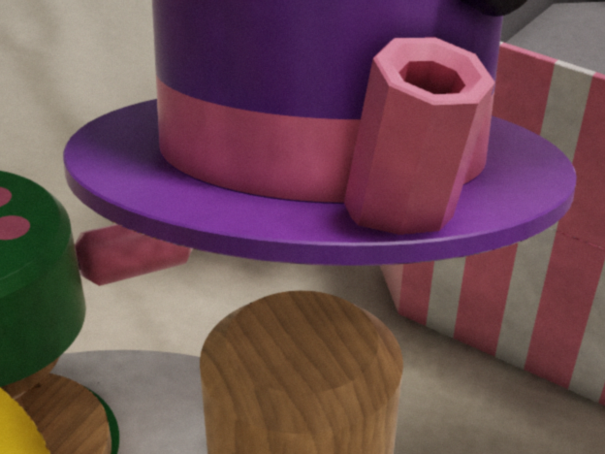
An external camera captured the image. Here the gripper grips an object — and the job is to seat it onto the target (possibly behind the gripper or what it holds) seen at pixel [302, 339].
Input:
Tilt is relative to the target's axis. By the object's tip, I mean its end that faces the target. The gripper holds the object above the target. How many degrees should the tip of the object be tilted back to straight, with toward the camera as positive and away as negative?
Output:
-14°
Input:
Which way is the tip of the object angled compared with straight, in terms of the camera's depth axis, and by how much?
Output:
Toward the camera, 14°
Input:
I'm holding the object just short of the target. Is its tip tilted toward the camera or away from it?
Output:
Toward the camera.
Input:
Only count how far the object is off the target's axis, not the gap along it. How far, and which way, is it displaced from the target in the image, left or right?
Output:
3.0 mm right
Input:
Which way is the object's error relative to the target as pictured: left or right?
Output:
Right
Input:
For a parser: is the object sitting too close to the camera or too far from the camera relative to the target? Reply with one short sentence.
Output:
It is too close to the camera.
